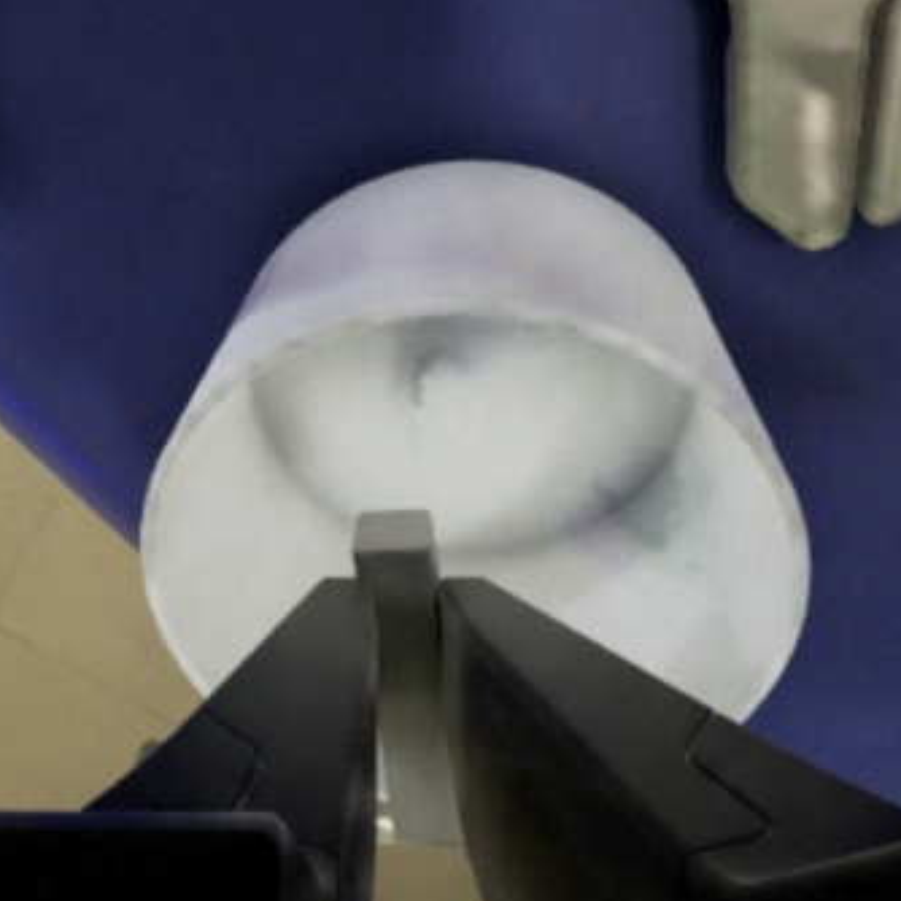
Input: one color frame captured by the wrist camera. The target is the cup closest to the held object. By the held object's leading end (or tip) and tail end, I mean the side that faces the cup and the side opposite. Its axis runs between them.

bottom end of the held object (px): (413, 655)
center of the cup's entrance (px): (453, 589)
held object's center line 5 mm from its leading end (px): (411, 689)
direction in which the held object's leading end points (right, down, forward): [0.19, -0.35, 0.92]
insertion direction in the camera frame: [0.19, -0.45, 0.87]
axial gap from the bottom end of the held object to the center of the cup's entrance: 8.8 mm
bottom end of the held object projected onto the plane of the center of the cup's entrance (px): (417, 594)
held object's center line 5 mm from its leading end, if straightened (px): (410, 694)
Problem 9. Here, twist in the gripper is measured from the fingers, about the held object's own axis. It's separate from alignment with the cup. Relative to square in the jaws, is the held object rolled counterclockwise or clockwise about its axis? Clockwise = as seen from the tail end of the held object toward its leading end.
counterclockwise
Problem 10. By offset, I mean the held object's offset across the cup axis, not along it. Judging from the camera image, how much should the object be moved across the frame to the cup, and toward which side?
3.6 mm toward the right
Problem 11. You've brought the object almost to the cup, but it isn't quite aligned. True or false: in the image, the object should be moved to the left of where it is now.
False
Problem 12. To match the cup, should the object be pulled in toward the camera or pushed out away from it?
Pulled in
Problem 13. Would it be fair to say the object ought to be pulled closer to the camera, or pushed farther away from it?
pulled
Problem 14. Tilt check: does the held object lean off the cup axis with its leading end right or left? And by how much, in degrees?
0°
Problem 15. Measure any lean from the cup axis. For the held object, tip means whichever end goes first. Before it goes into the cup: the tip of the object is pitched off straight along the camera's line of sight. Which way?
Away from the lens
